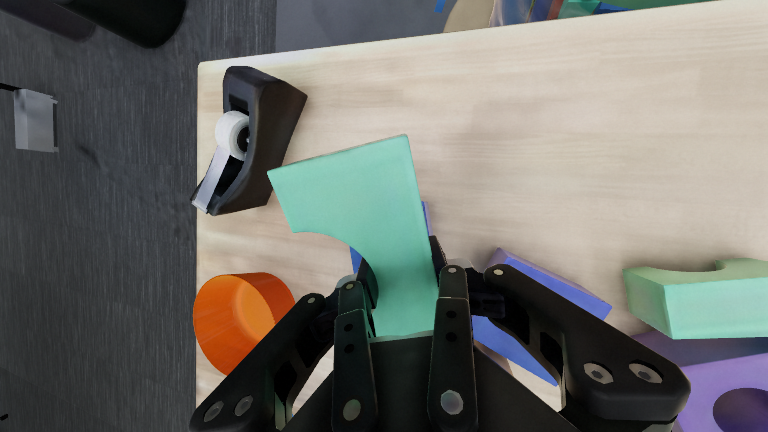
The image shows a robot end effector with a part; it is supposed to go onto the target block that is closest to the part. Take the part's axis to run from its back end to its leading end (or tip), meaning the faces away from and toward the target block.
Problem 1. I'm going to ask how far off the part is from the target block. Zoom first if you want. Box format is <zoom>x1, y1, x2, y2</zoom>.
<zoom>220, 50, 570, 400</zoom>
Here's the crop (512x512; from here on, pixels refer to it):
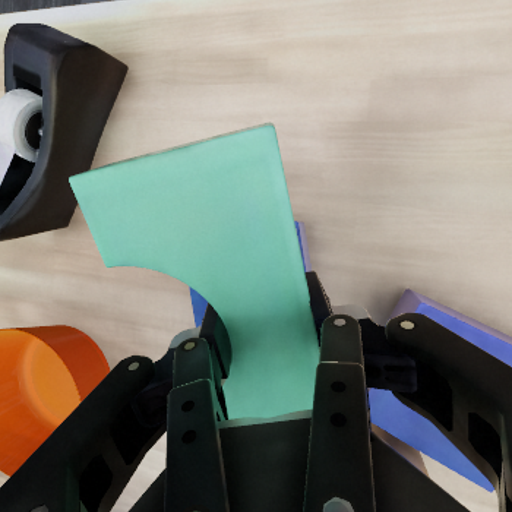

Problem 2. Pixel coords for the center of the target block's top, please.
(246, 290)

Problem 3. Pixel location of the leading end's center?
(232, 290)

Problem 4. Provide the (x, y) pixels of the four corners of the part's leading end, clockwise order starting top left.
(111, 162), (273, 120), (328, 392), (204, 408)

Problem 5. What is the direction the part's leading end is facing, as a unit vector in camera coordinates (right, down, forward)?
[0.07, -0.36, 0.93]

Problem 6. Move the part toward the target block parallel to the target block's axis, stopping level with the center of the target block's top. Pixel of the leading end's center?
(249, 279)

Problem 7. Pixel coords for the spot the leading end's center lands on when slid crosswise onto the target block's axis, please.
(229, 303)

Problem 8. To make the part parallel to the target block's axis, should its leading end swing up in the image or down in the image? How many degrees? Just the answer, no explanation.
18° down

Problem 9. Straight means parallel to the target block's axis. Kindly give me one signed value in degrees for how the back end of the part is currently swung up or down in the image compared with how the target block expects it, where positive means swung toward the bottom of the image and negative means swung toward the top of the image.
+18°

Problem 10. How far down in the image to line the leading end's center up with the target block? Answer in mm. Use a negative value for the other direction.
6.7

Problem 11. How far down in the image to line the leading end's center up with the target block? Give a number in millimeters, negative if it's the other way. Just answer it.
6.7

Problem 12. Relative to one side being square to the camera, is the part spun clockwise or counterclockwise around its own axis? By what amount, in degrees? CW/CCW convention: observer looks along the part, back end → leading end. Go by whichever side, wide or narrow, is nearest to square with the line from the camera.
24° counterclockwise

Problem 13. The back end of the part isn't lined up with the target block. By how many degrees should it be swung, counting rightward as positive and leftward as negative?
-11°

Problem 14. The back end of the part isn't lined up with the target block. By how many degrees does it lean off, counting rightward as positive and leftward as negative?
+11°

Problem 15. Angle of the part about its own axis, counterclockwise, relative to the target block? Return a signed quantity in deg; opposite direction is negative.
1
